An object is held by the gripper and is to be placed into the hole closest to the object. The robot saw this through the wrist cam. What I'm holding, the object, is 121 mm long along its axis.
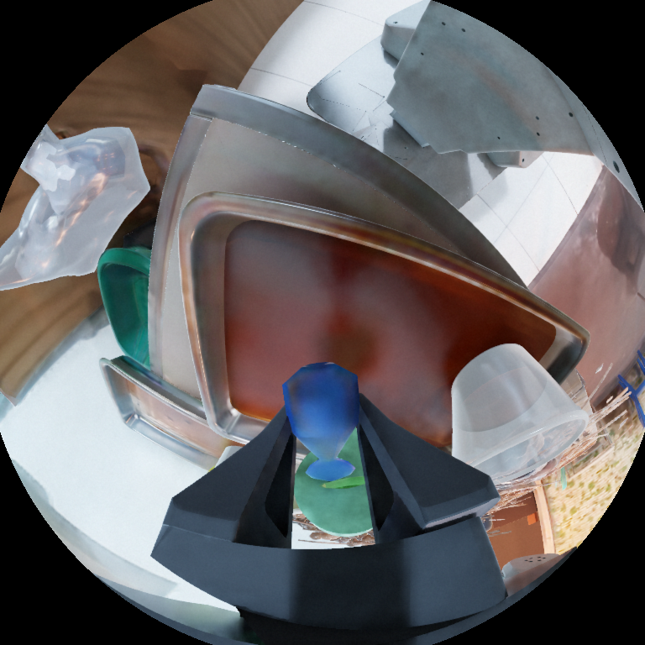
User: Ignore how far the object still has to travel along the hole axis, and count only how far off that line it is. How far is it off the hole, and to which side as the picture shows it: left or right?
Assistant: 11.8 mm to the left

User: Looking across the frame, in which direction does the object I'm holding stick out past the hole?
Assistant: To the left.

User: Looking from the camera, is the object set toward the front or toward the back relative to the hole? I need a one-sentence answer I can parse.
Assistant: It is set toward the back.

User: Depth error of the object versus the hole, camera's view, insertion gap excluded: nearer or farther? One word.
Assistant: farther
